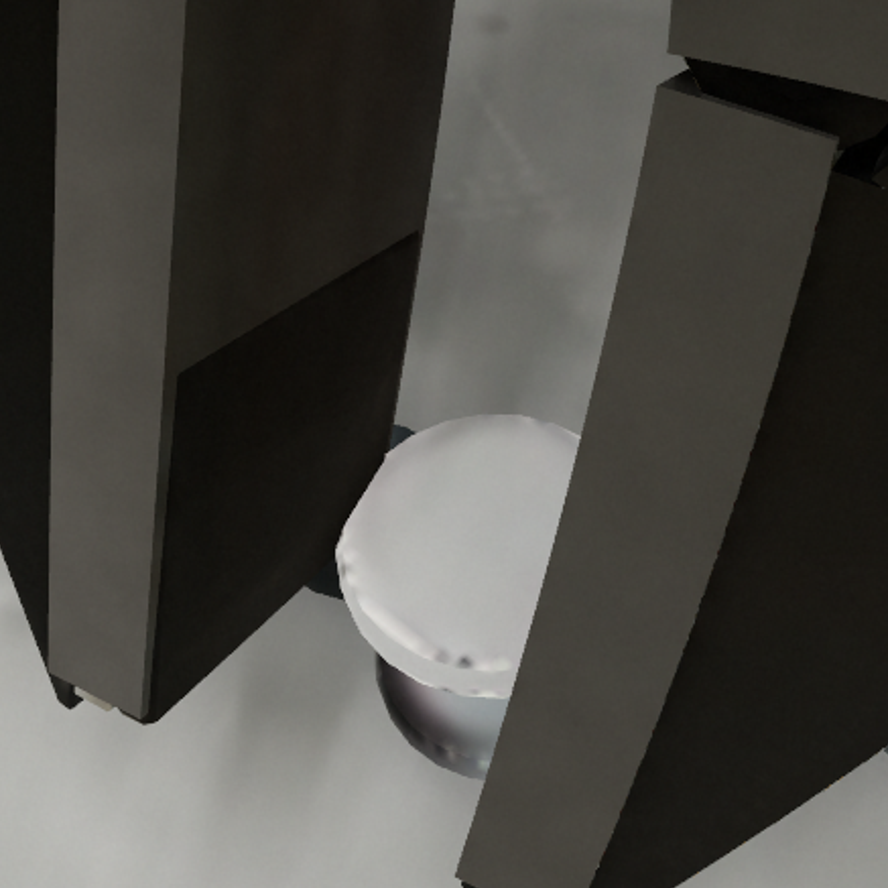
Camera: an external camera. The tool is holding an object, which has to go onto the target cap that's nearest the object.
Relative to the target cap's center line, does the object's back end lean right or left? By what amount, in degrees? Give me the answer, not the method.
0°

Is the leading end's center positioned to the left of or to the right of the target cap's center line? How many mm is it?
Left, 0.5 mm

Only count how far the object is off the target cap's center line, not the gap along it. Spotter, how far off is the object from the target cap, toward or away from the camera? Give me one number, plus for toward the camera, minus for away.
+2.0 mm

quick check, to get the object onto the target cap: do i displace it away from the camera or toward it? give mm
away from the camera, 2.0 mm
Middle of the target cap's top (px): (505, 642)
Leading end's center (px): (494, 557)
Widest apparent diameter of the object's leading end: 309 px
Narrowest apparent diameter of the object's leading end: 265 px
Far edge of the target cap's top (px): (500, 529)
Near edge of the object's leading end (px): (499, 699)
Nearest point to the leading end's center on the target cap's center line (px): (501, 530)
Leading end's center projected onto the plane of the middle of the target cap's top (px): (499, 667)
